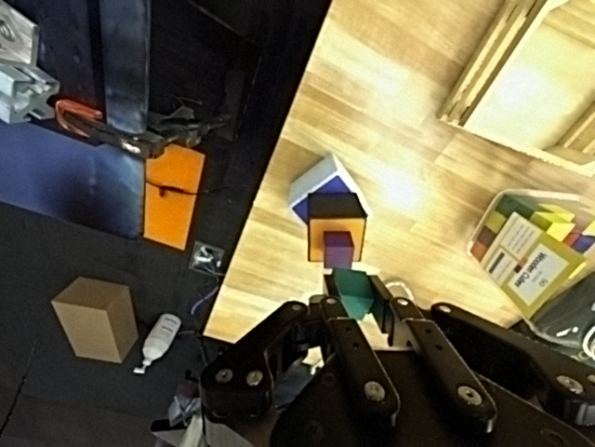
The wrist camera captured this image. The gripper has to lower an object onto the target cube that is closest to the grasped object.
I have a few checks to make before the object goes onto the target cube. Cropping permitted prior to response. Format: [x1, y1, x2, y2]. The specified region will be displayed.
[280, 230, 400, 350]
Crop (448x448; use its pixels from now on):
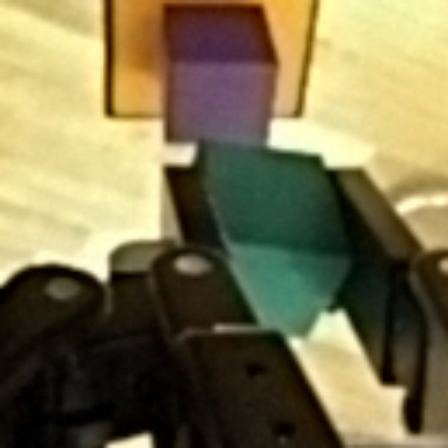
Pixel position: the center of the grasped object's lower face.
(244, 186)
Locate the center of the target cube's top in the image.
(221, 107)
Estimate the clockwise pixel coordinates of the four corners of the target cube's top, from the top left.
(168, 62), (283, 64), (270, 148), (163, 147)
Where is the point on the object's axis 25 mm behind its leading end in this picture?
(263, 293)
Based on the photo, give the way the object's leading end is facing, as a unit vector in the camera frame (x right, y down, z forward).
[0.03, -0.57, 0.82]
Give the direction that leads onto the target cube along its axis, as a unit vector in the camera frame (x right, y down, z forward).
[0.04, -0.53, 0.85]
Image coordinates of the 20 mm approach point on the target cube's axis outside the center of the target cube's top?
(232, 169)
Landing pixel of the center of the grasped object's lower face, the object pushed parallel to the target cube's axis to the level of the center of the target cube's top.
(227, 99)
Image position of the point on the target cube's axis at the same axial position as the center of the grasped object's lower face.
(236, 193)
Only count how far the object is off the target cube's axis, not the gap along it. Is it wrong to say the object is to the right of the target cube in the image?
No
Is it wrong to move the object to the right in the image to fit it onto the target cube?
Yes
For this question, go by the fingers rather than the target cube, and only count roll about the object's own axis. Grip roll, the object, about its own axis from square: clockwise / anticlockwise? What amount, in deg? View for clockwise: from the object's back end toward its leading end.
Clockwise, 10 deg
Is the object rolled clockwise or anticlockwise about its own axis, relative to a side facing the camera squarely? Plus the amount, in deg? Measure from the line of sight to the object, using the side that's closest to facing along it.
Clockwise, 23 deg
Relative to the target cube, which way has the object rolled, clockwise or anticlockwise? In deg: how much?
Clockwise, 10 deg
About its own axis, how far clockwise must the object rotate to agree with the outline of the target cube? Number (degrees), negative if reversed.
-10
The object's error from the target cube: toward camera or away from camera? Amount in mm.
Toward camera, 1.9 mm.
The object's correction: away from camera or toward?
Away from the camera.
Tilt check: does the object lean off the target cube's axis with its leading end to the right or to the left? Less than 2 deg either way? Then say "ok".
ok
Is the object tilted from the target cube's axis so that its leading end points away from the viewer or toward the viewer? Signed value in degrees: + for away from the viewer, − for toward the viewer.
-3
